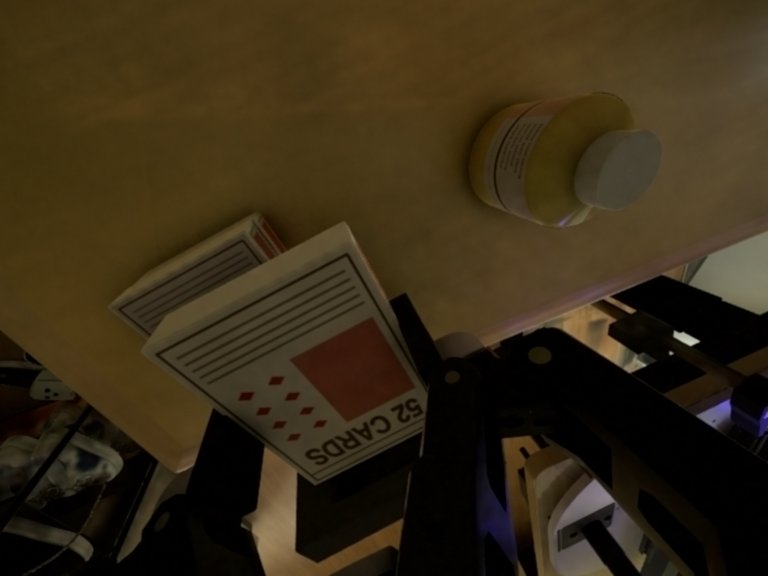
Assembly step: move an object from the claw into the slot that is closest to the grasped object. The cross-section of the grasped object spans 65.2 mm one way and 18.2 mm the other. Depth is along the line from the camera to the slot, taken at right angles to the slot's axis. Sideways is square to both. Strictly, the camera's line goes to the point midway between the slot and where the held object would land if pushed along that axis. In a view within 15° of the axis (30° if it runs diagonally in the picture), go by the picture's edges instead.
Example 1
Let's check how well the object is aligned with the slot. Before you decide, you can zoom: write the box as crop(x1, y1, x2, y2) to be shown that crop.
crop(150, 186, 540, 576)
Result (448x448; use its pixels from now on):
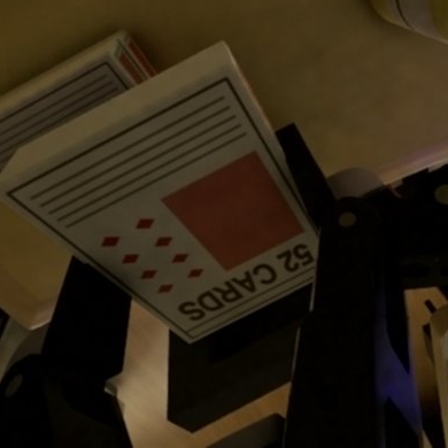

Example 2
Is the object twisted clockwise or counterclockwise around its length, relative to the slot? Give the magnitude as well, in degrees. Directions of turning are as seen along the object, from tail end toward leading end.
clockwise, 1.0 degrees

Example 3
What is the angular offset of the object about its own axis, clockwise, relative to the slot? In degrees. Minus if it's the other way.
1.0

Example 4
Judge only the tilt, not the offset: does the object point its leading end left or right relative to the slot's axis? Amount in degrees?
left, 0.1 degrees

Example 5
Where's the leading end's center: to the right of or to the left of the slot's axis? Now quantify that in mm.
right, 1.5 mm

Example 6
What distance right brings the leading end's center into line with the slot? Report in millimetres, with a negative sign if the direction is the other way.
-1.5

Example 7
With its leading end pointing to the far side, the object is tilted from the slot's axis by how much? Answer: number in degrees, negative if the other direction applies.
1.2

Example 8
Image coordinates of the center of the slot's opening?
(275, 305)

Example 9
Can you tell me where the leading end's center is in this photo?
(262, 283)

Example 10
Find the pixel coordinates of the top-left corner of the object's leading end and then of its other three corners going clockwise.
(188, 299), (327, 228), (346, 266), (189, 345)

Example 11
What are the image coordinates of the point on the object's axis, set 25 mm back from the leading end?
(232, 249)

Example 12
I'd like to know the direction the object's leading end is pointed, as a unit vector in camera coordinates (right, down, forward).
[0.41, 0.75, 0.52]

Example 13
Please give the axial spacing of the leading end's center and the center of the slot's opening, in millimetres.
17.1 mm
